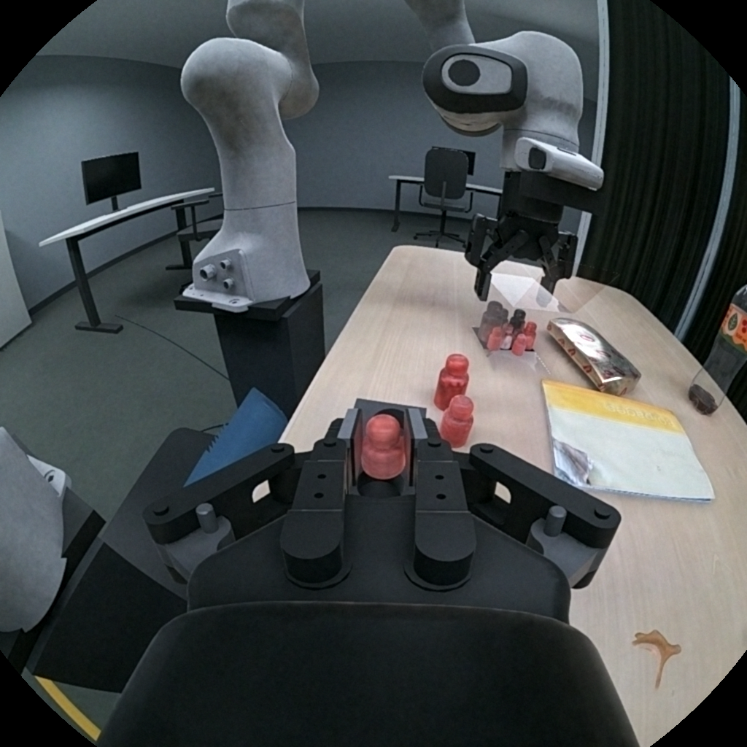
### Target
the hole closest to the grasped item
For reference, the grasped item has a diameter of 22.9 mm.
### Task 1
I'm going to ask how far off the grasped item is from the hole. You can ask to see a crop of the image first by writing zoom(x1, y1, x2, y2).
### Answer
zoom(300, 380, 470, 550)
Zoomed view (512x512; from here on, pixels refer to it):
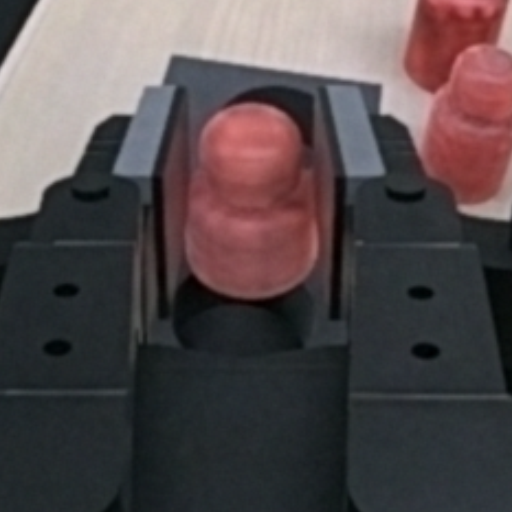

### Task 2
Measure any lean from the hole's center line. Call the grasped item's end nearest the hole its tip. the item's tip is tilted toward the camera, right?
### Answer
yes

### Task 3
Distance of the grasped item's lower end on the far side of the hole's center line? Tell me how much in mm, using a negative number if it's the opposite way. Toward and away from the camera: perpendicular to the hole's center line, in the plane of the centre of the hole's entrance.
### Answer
-1.6
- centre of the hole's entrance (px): (243, 314)
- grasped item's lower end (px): (251, 250)
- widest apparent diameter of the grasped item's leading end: 130 px
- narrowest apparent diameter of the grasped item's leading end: 96 px
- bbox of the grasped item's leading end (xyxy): [186, 204, 316, 300]
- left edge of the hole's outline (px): (170, 306)
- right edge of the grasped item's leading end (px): (316, 253)
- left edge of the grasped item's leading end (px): (187, 246)
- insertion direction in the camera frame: [-0.04, 0.80, 0.60]
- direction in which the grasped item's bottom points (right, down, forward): [0.02, 0.84, 0.54]
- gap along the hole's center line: 23.2 mm
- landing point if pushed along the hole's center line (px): (243, 321)
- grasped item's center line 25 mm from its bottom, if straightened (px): (261, 154)
